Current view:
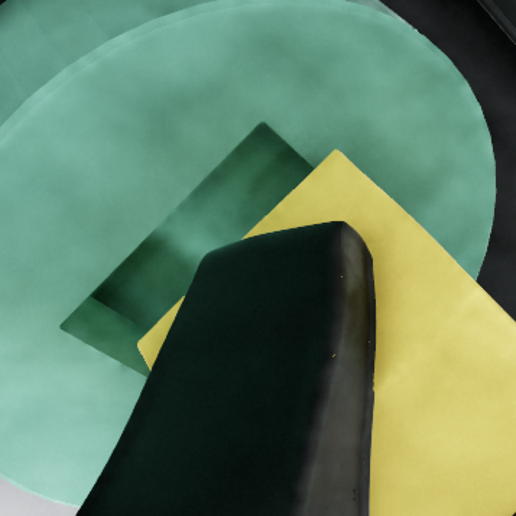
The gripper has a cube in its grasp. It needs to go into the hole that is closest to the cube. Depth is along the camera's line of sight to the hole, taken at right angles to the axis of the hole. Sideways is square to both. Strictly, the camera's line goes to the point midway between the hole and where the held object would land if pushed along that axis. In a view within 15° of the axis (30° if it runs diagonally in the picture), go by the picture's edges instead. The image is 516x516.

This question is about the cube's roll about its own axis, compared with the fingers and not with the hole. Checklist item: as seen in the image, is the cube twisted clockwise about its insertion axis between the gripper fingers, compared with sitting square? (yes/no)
Yes
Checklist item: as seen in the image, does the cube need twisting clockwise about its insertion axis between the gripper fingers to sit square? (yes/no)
No
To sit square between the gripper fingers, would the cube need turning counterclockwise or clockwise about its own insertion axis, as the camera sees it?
Counterclockwise
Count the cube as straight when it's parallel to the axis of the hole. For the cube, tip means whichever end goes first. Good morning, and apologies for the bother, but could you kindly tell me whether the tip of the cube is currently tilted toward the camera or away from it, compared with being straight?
Away
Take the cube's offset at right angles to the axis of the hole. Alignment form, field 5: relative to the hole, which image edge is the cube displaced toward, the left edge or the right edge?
Right edge
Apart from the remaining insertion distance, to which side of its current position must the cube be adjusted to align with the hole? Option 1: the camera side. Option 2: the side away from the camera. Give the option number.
1
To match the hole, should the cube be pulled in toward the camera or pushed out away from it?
Pulled in
